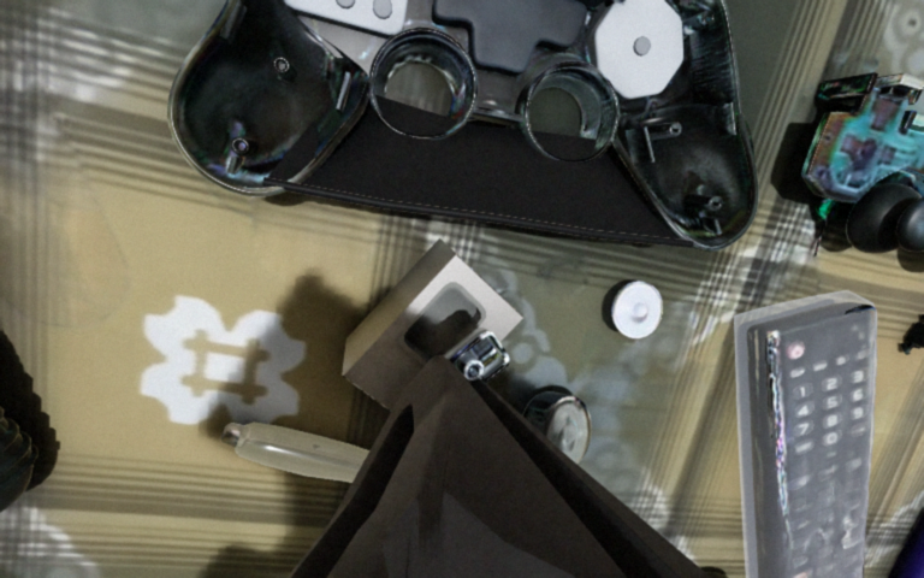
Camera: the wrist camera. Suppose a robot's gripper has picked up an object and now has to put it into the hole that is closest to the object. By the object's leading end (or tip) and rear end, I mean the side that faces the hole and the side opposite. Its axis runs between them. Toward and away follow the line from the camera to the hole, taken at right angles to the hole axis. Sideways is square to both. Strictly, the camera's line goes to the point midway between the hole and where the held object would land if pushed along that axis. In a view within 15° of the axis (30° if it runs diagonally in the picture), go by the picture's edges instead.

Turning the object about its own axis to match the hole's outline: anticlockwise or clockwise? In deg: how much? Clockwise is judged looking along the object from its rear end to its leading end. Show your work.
Across its leading end, its midline runs from [431, 388] to [492, 339]
Matched to the hole, that would run from [437, 394] to [487, 333]
So it's rolled about 13° clockwise
=> Anticlockwise, 13 degrees

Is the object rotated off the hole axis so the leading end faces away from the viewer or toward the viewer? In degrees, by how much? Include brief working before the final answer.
Leading end at [462, 363]
10 mm back along its center line: [476, 377]
If it were straight, that would be at [471, 382]
The difference has a component of 2.0 px toward the viewer
At about 4.01 px/mm, that's 2.0 / 4.01 = 0.5 mm
Its rear end leans asin(0.5 / 10) = 3° that way, so its leading end points away from the viewer
=> Away, 3 degrees

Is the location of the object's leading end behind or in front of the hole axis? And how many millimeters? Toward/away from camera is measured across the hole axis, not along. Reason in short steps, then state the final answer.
Leading end at [462, 363], hole at [443, 327]
Gap along the axis ≈ 22.9 mm
Pushed straight in, it lands at [447, 331]
Its miss has a component of 5.8 px away from the viewer
Scale that way ≈ 3.21 px/mm
Offset = 5.8 / 3.21 = 1.8 mm
=> Behind, 1.8 mm

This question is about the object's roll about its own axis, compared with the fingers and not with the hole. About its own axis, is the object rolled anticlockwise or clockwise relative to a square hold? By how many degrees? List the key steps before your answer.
Across its leading end, its midline runs from [431, 388] to [492, 339]
Square in the fingers, that would run from [441, 397] to [484, 331]
So it's rolled about 20° clockwise
=> Clockwise, 20 degrees

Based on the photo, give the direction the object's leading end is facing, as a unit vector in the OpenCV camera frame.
[-0.31, -0.14, 0.94]

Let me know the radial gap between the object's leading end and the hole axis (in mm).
1.8 mm
